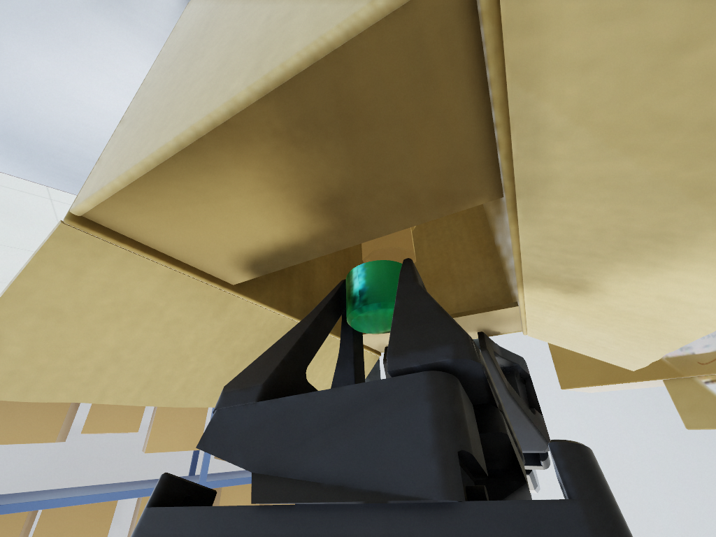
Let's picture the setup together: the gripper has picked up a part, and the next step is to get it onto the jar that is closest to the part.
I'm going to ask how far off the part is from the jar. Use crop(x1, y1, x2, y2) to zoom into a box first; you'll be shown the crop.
crop(310, 230, 450, 370)
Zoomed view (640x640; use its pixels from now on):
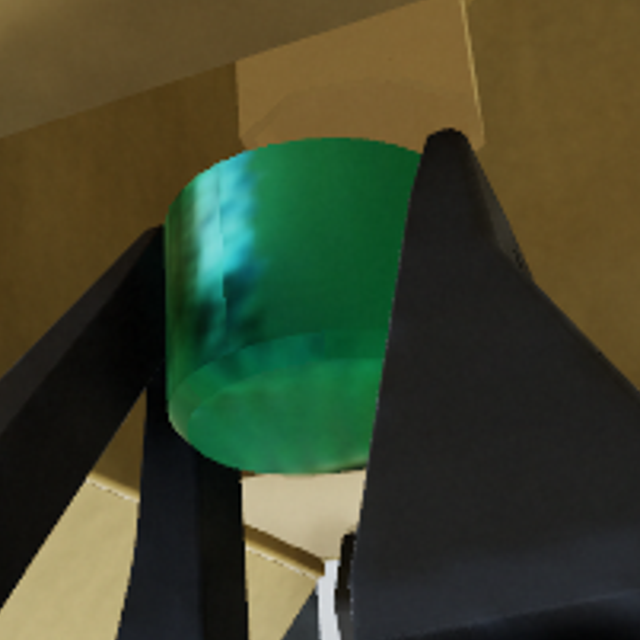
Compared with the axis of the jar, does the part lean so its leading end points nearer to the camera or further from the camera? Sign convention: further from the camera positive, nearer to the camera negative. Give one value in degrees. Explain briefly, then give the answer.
Leading end at (312, 222)
20 mm back along its center line: (332, 394)
If it were straight, that would be at (325, 401)
The difference has a component of 6.1 px nearer to the camera
At about 3.37 px/mm, that's 6.1 / 3.37 = 1.8 mm
Its rear end leans asin(1.8 / 20) = 5° that way, so its leading end points further from the camera
So: 5
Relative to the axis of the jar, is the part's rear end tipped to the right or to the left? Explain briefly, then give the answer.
Leading end at (312, 222)
20 mm back along its center line: (332, 394)
If it were straight, that would be at (325, 401)
The difference has a component of 7.4 px to the right
At about 10.06 px/mm, that's 7.4 / 10.06 = 0.7 mm
Its rear end leans asin(0.7 / 20) = 2° that way, so its leading end points to the left
So: right
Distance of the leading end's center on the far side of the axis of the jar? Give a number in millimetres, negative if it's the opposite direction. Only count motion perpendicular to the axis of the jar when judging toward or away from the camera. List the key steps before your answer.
Leading end at (312, 222), jar at (363, 142)
Gap along the axis ≈ 7.6 mm
Pushed straight on, it lands at (308, 161)
Its miss has a component of 14.2 px further from the camera
Scale that way ≈ 4.56 px/mm
Offset = 14.2 / 4.56 = 3.1 mm
So: 3.1
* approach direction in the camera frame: [-0.03, -0.88, 0.48]
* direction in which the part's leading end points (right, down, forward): [-0.06, -0.82, 0.56]
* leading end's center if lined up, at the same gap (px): (369, 204)
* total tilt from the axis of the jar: 6°
